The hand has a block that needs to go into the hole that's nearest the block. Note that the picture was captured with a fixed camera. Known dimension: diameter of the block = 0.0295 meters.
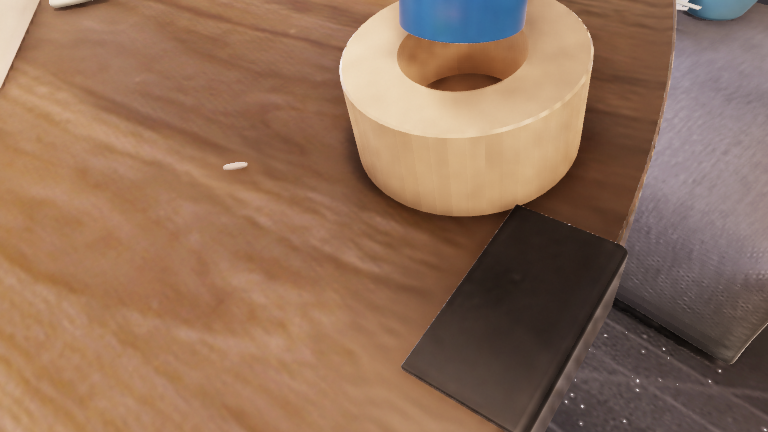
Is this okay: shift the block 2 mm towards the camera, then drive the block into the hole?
No. Tilt the block's upper end 6 degrees left and 15 degrees towards the camera, pivoting on its leading end. Then make that move, and guide it straight in.
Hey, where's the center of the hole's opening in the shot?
(461, 49)
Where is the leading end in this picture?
(461, 22)
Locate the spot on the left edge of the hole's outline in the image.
(396, 55)
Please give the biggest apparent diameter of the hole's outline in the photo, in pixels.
133 px
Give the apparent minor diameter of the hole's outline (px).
78 px
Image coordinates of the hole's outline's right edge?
(529, 43)
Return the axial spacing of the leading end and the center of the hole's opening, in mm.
6 mm
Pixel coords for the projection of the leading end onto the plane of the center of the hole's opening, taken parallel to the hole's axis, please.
(462, 45)
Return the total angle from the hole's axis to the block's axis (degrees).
16 degrees
